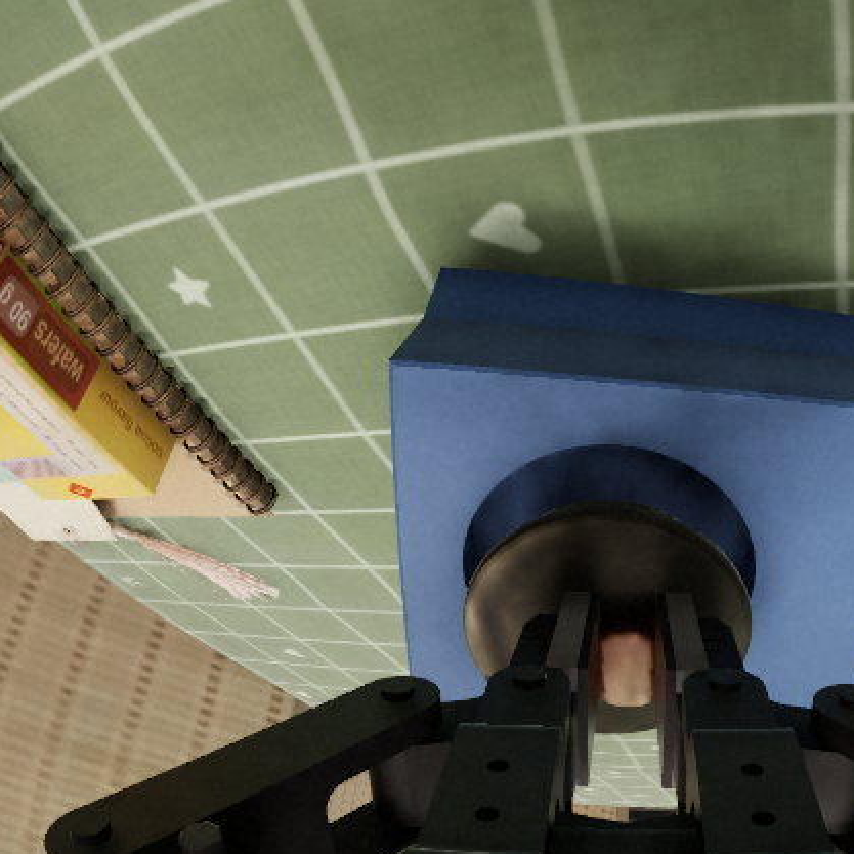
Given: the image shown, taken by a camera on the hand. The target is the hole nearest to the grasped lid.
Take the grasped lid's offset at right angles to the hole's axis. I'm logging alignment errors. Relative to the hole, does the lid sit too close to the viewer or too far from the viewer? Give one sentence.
It sits too far from the viewer.

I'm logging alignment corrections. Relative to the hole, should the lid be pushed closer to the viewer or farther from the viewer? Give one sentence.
It should be pushed closer to the viewer.
